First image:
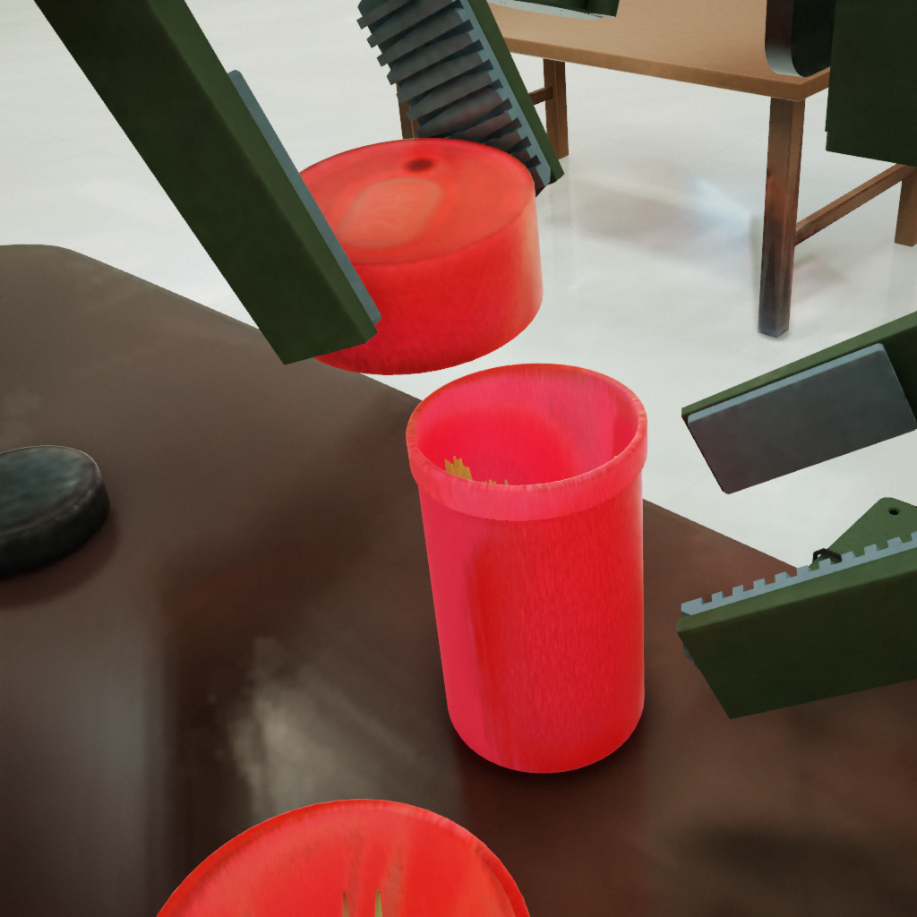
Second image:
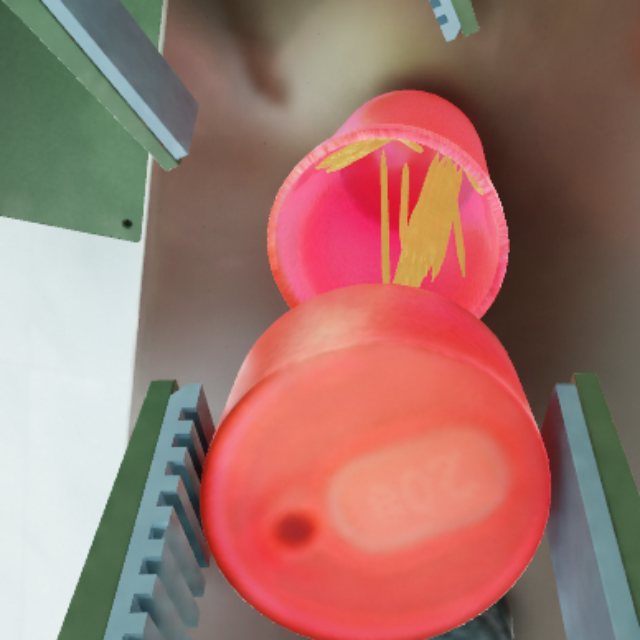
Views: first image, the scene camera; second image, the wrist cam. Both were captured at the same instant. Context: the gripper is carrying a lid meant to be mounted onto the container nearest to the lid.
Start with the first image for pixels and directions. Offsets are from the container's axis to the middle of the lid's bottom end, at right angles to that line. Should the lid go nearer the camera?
Yes
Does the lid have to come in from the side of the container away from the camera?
Yes
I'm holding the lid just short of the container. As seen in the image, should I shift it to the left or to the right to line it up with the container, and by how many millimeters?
To the right, 19.5 mm
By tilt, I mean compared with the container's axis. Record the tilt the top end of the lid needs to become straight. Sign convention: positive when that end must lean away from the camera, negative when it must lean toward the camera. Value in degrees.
7°
